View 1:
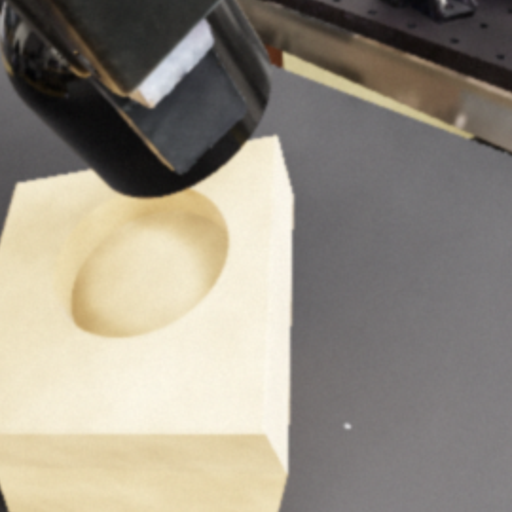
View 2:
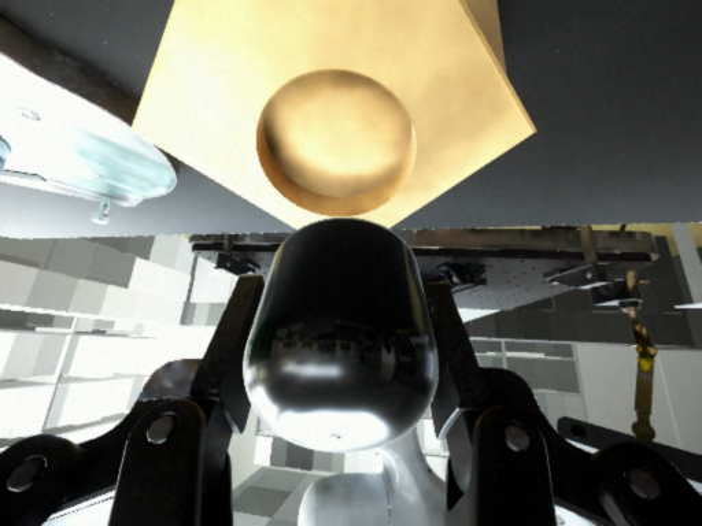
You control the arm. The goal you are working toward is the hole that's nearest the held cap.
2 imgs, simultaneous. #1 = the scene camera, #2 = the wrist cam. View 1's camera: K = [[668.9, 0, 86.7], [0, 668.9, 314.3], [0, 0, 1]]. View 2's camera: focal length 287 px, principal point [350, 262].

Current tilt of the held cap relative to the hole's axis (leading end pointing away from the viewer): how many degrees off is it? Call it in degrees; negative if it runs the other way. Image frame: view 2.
13

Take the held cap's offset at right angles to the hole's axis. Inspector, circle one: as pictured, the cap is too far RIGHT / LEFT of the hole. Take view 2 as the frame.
Right

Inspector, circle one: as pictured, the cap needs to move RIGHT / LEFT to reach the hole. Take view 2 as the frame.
Left

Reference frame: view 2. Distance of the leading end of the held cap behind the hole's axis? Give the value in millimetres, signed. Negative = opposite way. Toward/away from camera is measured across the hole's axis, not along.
29.6

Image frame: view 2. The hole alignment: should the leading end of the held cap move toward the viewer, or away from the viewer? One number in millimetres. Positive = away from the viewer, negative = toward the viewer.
-29.6
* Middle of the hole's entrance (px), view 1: [136, 256]
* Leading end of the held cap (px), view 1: [175, 110]
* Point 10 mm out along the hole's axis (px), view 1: [124, 236]
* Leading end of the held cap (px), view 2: [345, 279]
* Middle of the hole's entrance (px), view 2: [336, 158]
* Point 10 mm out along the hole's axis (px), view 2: [335, 176]
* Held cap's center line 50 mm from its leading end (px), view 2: [338, 426]
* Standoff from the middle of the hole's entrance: 30.8 mm
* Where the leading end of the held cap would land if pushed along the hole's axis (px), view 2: [347, 221]
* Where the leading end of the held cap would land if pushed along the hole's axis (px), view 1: [206, 187]

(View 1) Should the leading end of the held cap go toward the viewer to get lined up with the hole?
Yes

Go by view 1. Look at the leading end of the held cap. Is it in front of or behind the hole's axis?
Behind

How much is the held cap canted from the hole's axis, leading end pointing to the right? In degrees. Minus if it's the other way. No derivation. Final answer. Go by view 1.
12

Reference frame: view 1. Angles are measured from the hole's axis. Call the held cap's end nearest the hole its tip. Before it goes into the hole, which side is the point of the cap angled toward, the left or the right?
It's angled toward the right.
